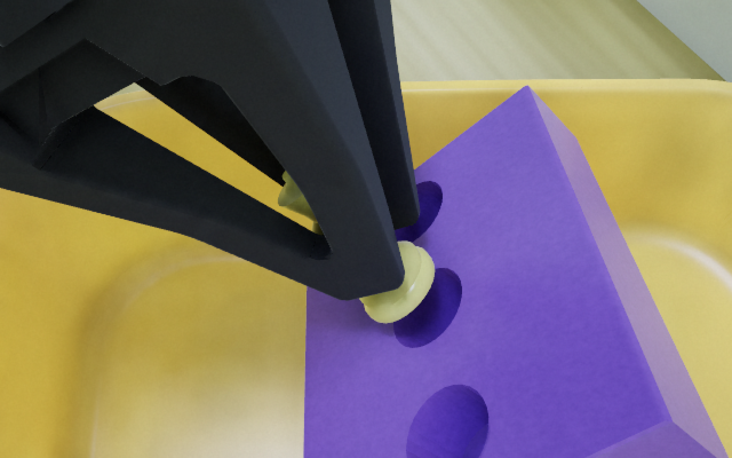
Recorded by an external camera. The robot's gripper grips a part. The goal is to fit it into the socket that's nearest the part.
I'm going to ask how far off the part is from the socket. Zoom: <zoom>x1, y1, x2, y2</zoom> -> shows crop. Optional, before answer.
<zoom>220, 150, 510, 440</zoom>
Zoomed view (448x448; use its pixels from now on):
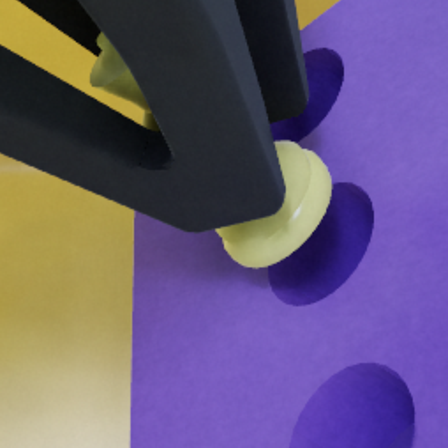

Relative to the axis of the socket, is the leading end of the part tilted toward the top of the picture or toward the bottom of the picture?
Down

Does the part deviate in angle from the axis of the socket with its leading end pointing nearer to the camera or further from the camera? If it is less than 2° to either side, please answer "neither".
Nearer

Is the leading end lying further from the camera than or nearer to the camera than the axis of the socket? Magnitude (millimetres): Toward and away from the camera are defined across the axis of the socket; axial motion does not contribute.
Further, 3 mm
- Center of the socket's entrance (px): (319, 242)
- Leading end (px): (282, 213)
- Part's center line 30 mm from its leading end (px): (126, 71)
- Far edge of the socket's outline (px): (286, 218)
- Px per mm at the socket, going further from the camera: 4.7
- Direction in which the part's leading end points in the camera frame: [0.65, 0.61, 0.45]

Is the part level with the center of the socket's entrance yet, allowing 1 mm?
No
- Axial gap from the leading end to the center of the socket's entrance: 6 mm
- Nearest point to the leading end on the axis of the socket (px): (290, 221)
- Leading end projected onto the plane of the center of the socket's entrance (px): (310, 234)
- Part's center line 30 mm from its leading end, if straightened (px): (116, 93)
